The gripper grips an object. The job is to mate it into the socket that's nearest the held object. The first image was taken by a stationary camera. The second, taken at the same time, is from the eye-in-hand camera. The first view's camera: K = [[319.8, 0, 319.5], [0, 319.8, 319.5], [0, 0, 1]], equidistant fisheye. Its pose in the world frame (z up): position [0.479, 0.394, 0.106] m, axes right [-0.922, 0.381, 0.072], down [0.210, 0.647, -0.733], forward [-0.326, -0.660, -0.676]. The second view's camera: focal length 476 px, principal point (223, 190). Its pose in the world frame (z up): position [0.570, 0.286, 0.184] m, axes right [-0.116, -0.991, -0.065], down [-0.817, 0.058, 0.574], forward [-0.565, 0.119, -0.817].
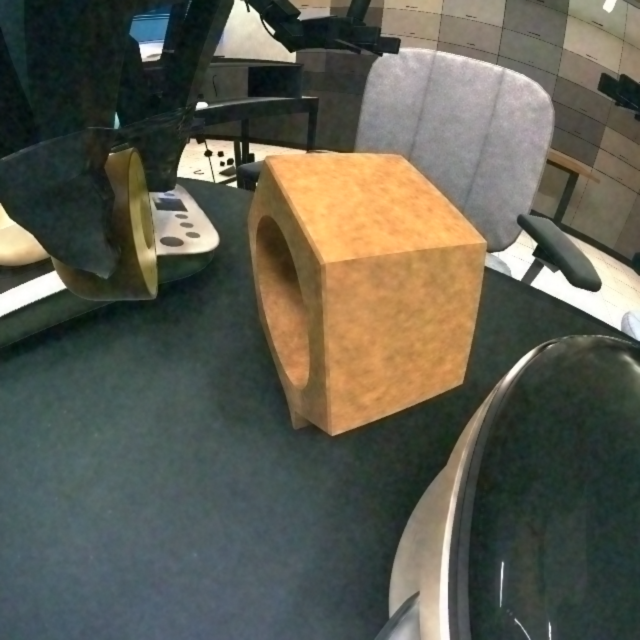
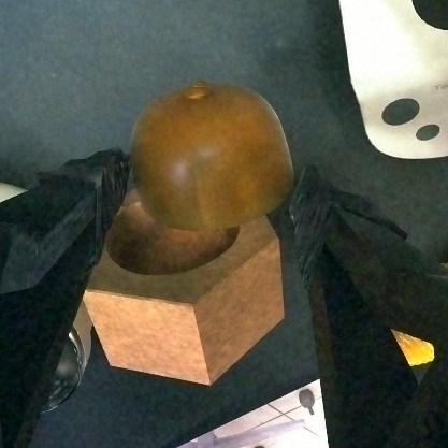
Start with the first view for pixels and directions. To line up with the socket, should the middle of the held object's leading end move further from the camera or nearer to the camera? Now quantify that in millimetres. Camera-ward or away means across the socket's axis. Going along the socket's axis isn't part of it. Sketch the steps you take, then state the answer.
The first view: leading end at (148, 221), socket at (277, 302)
The second view: leading end at (215, 184), socket at (172, 227)
Let g be the gap along the axis, d the offset away from the first view's camera, and s the offset downward in the first view
s ≈ -29.6 mm
In the first view it looks 32.5 mm out along the axis: 0.98 g + 0.21 d + 0.04 s = 32.5
In the second view it looks 15.0 mm across the axis (right is positive): 0.97 d - 0.25 s = 15.0
Solving: g = 32.7 mm, d = 7.8 mm
So: Nearer, 7.8 mm

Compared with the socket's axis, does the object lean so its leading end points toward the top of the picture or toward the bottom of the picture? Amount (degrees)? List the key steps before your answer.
Leading end at (148, 221)
10 mm back along its center line: (116, 228)
If it were straight, that would be at (116, 229)
The difference has a component of 0.4 px toward the top of the picture
At about 3.38 px/mm, that's 0.4 / 3.38 = 0.1 mm
Its back end leans asin(0.1 / 10) = 1° that way, so its leading end points toward the bottom of the picture
So: Down, 1 degree

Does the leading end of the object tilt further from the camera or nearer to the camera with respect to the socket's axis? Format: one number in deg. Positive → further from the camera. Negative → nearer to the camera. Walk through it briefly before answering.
Leading end at (148, 221)
10 mm back along its center line: (116, 228)
If it were straight, that would be at (116, 229)
The difference has a component of 0.1 px nearer to the camera
At about 0.9 px/mm, that's 0.1 / 0.9 = 0.1 mm
Its back end leans asin(0.1 / 10) = 1° that way, so its leading end points further from the camera
So: 1
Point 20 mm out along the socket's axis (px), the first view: (207, 316)
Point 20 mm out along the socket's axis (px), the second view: (162, 183)
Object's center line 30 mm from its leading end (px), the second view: (200, 89)
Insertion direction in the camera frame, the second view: [0.12, 0.82, 0.56]
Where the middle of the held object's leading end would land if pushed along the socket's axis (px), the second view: (228, 265)
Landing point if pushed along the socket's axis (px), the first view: (256, 203)
